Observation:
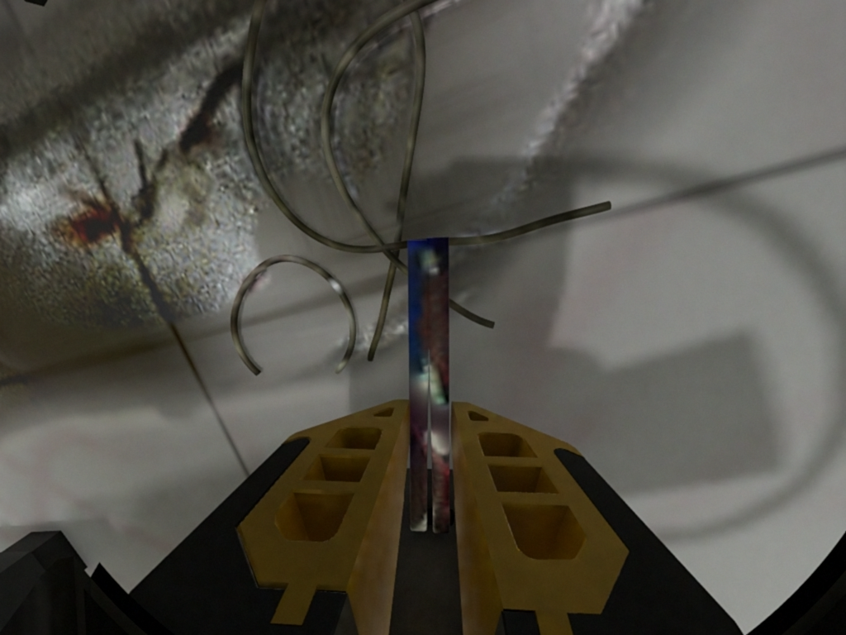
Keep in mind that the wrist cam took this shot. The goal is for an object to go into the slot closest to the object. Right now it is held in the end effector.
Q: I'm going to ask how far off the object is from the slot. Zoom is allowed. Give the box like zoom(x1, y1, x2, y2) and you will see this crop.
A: zoom(320, 440, 510, 630)
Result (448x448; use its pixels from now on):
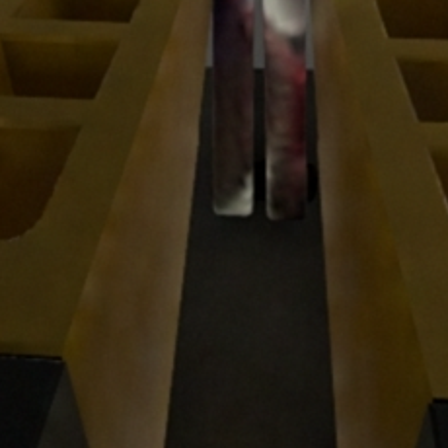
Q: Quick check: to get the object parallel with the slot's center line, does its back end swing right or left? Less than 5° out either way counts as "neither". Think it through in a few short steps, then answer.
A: Leading end at (260, 210)
30 mm back along its center line: (258, 57)
If it were straight, that would be at (229, 54)
The difference has a component of 28.0 px right
At about 6.87 px/mm, that's 28.0 / 6.87 = 4.1 mm
Its back end leans asin(4.1 / 30) = 8° that way, so its leading end points left
Answer: left
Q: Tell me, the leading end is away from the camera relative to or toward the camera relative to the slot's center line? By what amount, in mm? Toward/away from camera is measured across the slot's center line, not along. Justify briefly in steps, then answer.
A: Leading end at (260, 210), slot at (262, 180)
Gap along the axis ≈ 3.4 mm
Pushed straight in, it lands at (263, 226)
Its miss has a component of 44.7 px toward the camera
Scale that way ≈ 5.62 px/mm
Offset = 44.7 / 5.62 = 8.0 mm
Answer: toward, 8.0 mm
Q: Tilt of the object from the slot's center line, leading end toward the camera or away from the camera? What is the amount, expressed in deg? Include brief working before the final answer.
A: If it were straight, the object would be seen about 40° from end-on
It's seen about 37° from end-on
Its back end leans 40 - 37 = 3° toward the camera, so its leading end points away from the camera
Answer: away, 3°
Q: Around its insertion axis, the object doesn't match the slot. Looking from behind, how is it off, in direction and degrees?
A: Counter-clockwise by 9°
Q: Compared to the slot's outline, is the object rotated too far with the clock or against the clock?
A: against
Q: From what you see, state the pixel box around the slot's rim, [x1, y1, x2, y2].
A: [208, 159, 317, 203]
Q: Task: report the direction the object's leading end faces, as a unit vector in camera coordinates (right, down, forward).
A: [0.01, 0.95, 0.30]
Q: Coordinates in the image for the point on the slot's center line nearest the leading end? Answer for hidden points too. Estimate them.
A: (259, 164)
